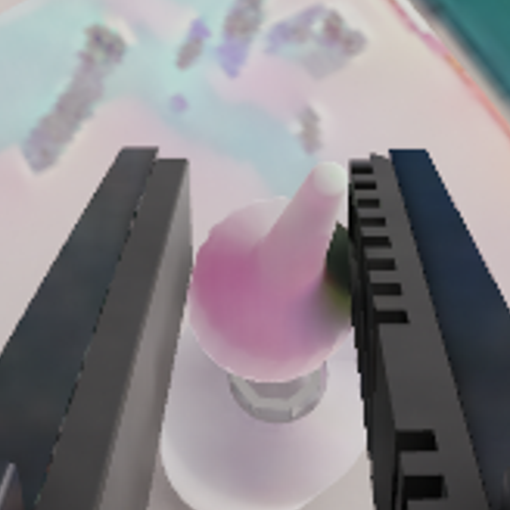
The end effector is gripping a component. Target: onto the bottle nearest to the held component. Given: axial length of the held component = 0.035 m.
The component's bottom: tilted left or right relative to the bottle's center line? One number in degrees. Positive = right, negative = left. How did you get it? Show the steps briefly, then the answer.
Bottom at [266, 304]
30 mm back along its center line: [312, 200]
If it were straight, that would be at [267, 182]
The difference has a component of 45.6 px right
At about 13.44 px/mm, that's 45.6 / 13.44 = 3.4 mm
Its upper end leans asin(3.4 / 30) = 7° that way, so its bottom points left
So: -7
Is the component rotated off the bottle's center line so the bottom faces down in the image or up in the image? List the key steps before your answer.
Bottom at [266, 304]
30 mm back along its center line: [312, 200]
If it were straight, that would be at [267, 182]
The difference has a component of 15.2 px down in the image
At about 12.29 px/mm, that's 15.2 / 12.29 = 1.2 mm
Its upper end leans asin(1.2 / 30) = 2° that way, so its bottom points up in the image
So: Up
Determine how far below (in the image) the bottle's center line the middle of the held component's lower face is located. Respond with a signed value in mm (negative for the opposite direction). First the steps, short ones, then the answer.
Bottom at [266, 304], bottle at [276, 365]
Gap along the axis ≈ 35.1 mm
Pushed straight on, it lands at [266, 383]
Its miss has a component of 17.4 px down in the image
Scale that way ≈ 7.2 px/mm
Offset = 17.4 / 7.2 = 2.4 mm
So: 2.4
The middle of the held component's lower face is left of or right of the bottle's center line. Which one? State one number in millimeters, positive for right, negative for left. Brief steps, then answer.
Bottom at [266, 304], bottle at [276, 365]
Gap along the axis ≈ 35.1 mm
Pushed straight on, it lands at [266, 383]
Its miss has a component of 9.4 px left
Scale that way ≈ 7.44 px/mm
Offset = 9.4 / 7.44 = 1.3 mm
So: -1.3
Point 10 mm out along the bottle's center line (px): [277, 346]
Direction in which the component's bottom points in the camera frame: [-0.17, 0.36, 0.92]
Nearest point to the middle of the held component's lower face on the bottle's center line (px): [279, 282]
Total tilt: 7°
